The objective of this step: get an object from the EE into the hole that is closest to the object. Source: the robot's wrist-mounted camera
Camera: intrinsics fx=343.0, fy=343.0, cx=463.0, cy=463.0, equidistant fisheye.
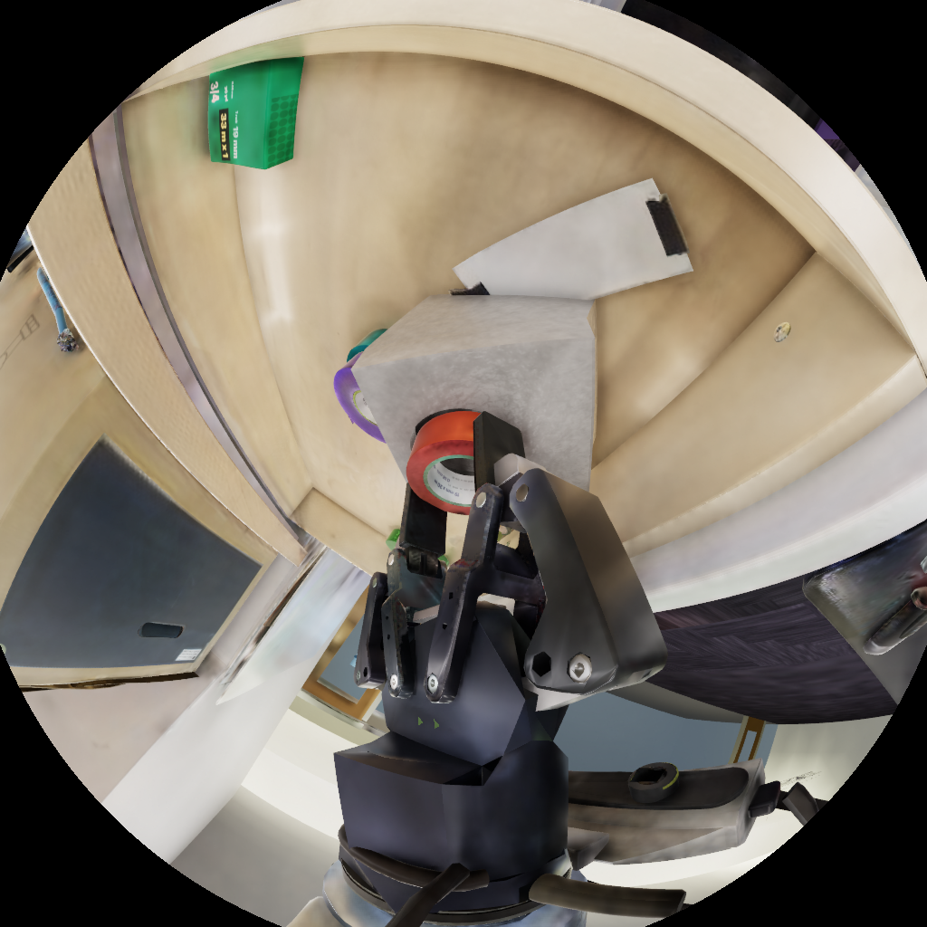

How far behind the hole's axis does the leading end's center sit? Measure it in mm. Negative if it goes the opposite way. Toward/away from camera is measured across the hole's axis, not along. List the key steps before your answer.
Leading end at (468, 453), hole at (463, 452)
Gap along the axis ≈ 0.9 mm
Pushed straight in, it lands at (468, 451)
Its miss has a component of 1.0 px toward the viewer
Scale that way ≈ 1.44 px/mm
Offset = 1.0 / 1.44 = 0.7 mm
Answer: -0.7
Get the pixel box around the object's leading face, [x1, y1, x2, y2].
[414, 410, 522, 487]
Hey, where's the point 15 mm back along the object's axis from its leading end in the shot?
(464, 476)
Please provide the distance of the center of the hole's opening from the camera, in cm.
16.6 cm
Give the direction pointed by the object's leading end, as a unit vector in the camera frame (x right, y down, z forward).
[0.12, -0.73, 0.67]
